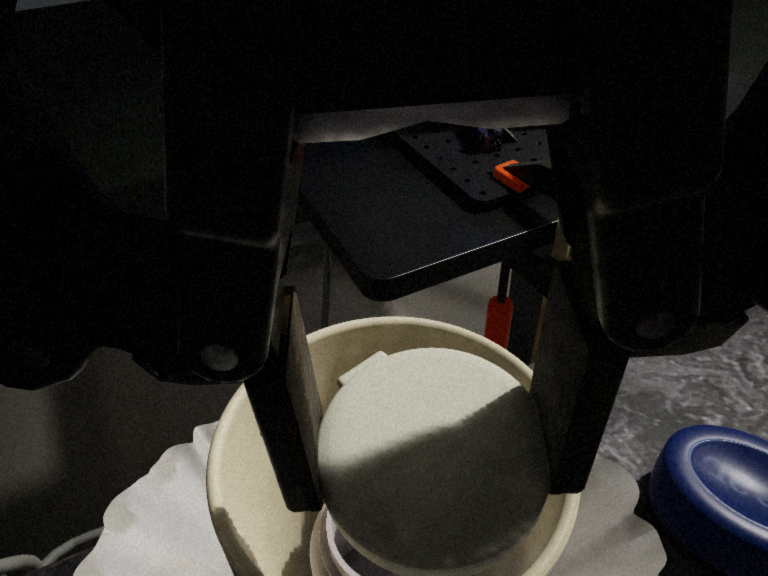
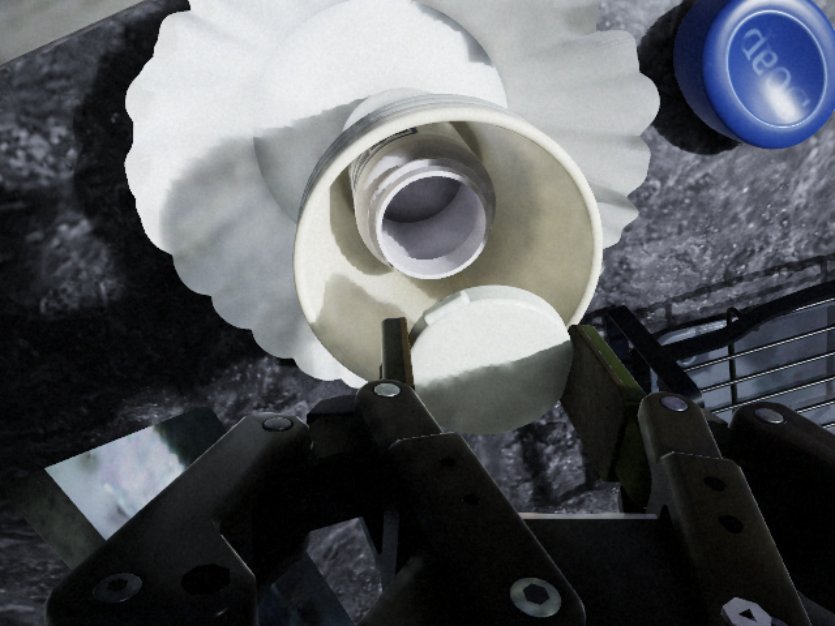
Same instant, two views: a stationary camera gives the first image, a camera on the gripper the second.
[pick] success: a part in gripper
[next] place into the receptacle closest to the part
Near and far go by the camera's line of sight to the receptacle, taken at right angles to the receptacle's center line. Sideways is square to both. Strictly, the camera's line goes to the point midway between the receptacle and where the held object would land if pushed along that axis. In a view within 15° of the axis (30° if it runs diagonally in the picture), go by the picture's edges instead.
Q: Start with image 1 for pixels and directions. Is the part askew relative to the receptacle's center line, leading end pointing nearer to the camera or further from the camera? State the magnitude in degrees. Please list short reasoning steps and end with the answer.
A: If it were straight, the part would be seen about 33° from end-on
It's seen about 26° from end-on
Its back end leans 33 - 26 = 7° nearer to the camera, so its leading end points further from the camera
So: 7° further
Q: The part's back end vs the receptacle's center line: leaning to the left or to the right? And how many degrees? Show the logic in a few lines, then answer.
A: Leading end at (432,460)
10 mm back along its center line: (431,435)
If it were straight, that would be at (433,429)
The difference has a component of 2.0 px to the left
At about 5.55 px/mm, that's 2.0 / 5.55 = 0.4 mm
Its back end leans asin(0.4 / 10) = 2° that way, so its leading end points to the right
So: 2° left
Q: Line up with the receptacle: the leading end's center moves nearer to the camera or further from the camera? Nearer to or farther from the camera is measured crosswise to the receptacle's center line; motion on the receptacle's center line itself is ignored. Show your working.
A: Image 1: leading end at (432,460), receptacle at (392,441)
Image 2: leading end at (485,355), receptacle at (452,268)
Let g be the gap along the axis, d the offset away from image 1's camera, and s the offset to the right in image 1
s ≈ 8.4 mm
In image 1 it looks -3.9 mm out along the axis: 0.57 g + 0.82 d - 0.04 s = -3.9
In image 2 it looks 24.3 mm out along the axis: 0.41 g - 0.81 d + 0.42 s = 24.3
Solving: g = 17.7 mm, d = -16.7 mm
So: Further
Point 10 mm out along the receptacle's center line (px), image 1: (391,415)
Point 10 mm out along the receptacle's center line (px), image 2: (458,283)
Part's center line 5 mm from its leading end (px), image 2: (488,366)
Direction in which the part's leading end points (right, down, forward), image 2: [-0.06, -0.55, 0.83]
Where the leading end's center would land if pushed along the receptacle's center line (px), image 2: (473,324)
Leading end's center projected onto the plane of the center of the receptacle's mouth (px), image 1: (430,508)
